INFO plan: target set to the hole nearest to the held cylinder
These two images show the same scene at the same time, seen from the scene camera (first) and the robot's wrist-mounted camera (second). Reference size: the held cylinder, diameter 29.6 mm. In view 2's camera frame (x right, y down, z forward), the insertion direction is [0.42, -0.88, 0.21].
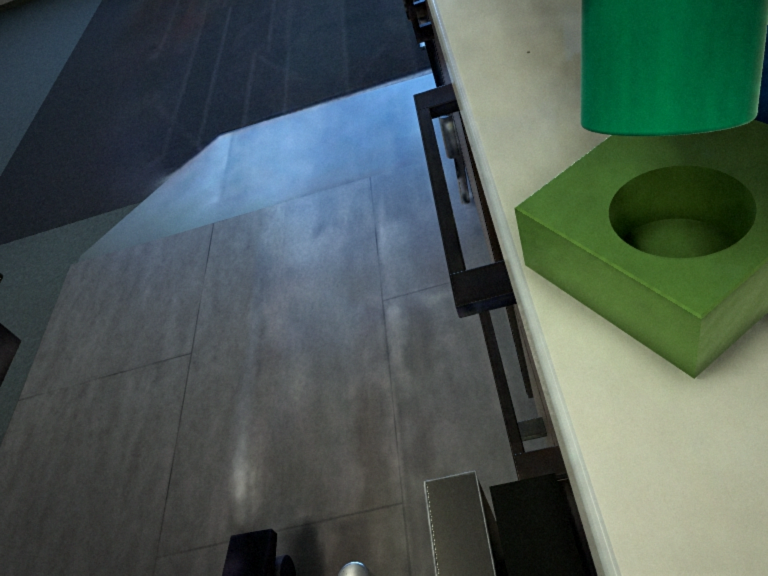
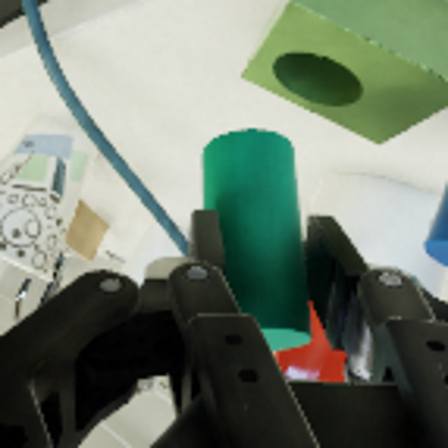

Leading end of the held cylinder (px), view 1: (664, 121)
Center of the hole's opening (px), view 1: (679, 209)
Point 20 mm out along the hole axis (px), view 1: (684, 138)
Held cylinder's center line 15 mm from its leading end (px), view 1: (669, 34)
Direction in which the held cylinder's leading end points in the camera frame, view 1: [0.11, 0.92, 0.38]
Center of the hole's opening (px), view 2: (316, 80)
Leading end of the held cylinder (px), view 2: (247, 152)
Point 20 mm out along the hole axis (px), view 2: (293, 132)
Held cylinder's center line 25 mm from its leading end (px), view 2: (251, 223)
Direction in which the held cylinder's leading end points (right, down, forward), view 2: [0.02, -0.90, 0.43]
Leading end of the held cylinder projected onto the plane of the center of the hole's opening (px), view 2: (284, 70)
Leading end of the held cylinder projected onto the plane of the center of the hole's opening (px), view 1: (659, 241)
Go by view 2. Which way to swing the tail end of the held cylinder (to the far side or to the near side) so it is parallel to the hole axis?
Far side
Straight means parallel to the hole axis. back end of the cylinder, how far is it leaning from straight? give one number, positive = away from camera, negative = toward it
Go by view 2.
-12°
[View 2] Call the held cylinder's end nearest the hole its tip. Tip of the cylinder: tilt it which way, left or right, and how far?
24° to the right
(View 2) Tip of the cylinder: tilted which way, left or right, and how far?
24° to the left
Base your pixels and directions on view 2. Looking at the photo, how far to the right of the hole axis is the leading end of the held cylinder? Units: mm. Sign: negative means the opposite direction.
-11
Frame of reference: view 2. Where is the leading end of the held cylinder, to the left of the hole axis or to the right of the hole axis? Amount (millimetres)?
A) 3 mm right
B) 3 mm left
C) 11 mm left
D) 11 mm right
C
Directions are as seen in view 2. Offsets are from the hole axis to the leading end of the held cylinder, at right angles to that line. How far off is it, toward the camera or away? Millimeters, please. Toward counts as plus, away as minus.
-2 mm
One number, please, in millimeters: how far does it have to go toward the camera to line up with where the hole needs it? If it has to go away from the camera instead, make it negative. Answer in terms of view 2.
+2 mm
